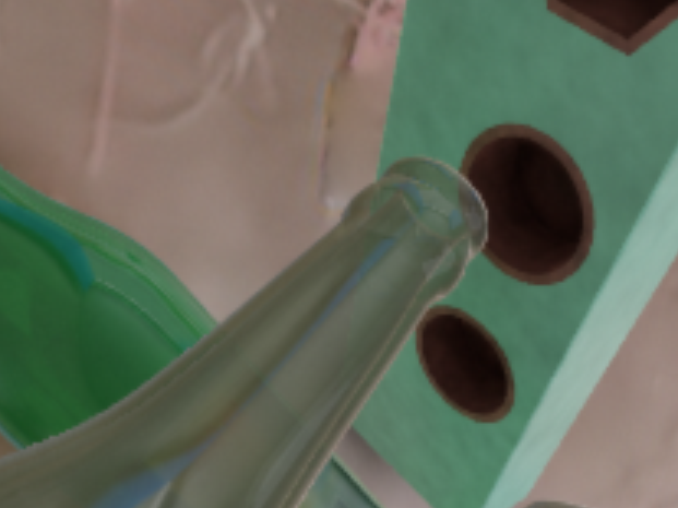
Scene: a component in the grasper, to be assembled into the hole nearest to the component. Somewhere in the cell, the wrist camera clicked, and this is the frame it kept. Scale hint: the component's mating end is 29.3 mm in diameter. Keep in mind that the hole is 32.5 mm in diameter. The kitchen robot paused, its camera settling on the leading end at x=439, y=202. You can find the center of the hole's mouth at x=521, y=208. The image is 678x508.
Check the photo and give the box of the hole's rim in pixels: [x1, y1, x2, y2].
[467, 136, 583, 274]

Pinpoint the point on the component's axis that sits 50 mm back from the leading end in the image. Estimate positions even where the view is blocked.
x=295, y=363

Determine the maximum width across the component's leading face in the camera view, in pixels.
120 px

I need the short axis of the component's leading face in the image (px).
71 px

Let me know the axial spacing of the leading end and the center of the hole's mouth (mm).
17.7 mm

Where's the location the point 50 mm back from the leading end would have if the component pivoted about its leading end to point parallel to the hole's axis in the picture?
x=259, y=304

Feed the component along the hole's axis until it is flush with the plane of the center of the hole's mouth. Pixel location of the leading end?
x=496, y=170

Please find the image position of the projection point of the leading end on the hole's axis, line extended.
x=465, y=241

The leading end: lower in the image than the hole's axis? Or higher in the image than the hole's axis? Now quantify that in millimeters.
higher, 10.1 mm

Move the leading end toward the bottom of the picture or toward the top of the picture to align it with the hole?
down

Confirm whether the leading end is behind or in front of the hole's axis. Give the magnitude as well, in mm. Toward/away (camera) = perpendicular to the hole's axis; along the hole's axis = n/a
behind, 1.4 mm

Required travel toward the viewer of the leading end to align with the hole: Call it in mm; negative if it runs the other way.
1.4

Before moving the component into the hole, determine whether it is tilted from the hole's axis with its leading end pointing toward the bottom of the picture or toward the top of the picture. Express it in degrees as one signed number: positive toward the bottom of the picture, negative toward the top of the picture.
-16.5

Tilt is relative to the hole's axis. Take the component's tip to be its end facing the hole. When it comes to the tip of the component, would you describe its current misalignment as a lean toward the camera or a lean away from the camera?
Toward
